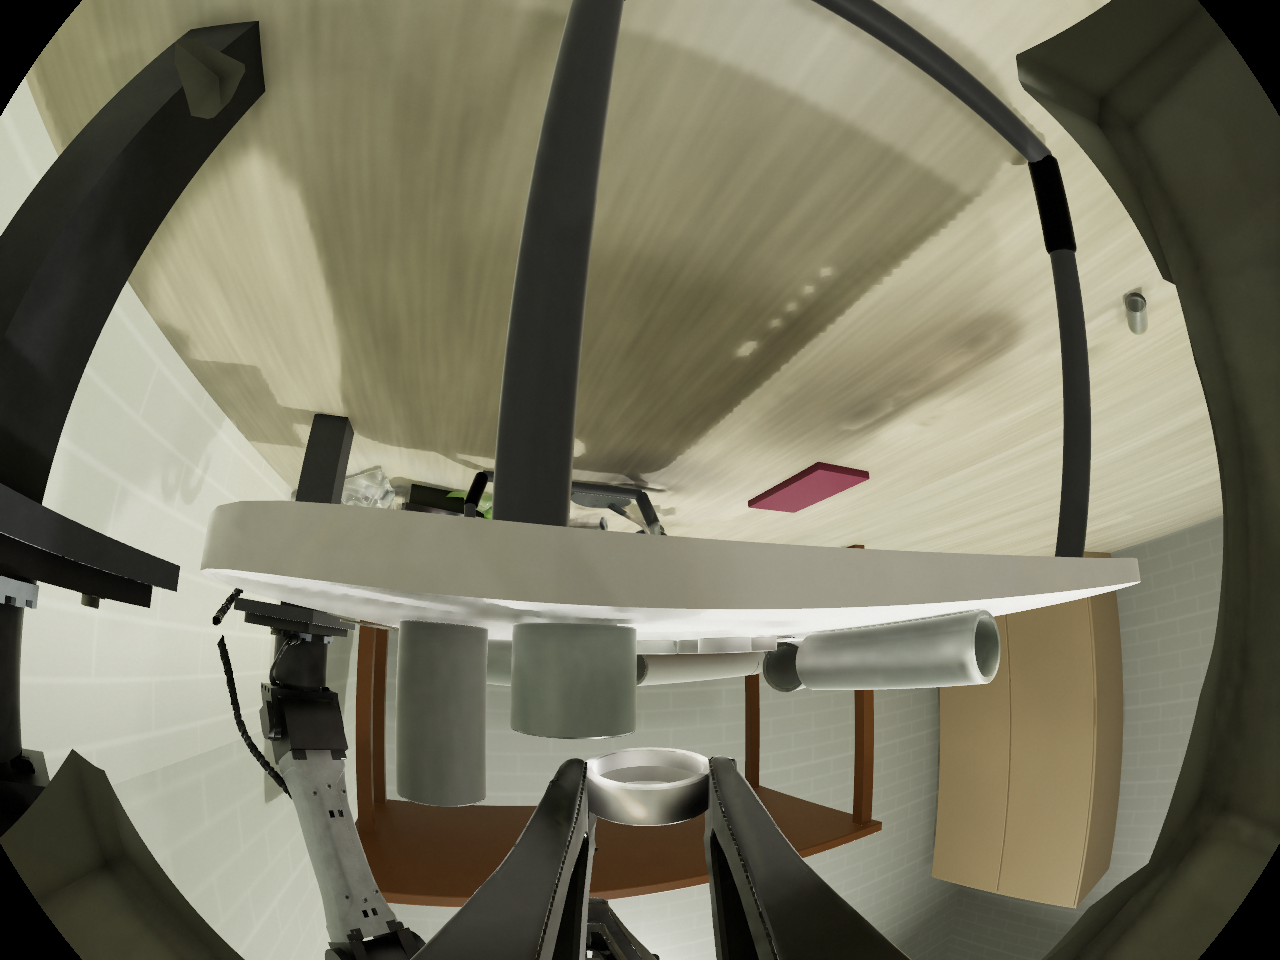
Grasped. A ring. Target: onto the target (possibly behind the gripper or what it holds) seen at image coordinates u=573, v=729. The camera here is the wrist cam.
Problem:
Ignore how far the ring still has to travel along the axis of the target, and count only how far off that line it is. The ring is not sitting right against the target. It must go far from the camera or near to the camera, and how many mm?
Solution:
Far from the camera, by 4.4 mm.
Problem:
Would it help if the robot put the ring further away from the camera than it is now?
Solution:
Yes
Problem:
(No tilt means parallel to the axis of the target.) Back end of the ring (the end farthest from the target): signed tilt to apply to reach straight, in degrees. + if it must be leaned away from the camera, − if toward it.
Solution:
-6.3°
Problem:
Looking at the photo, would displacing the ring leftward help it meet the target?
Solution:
Yes
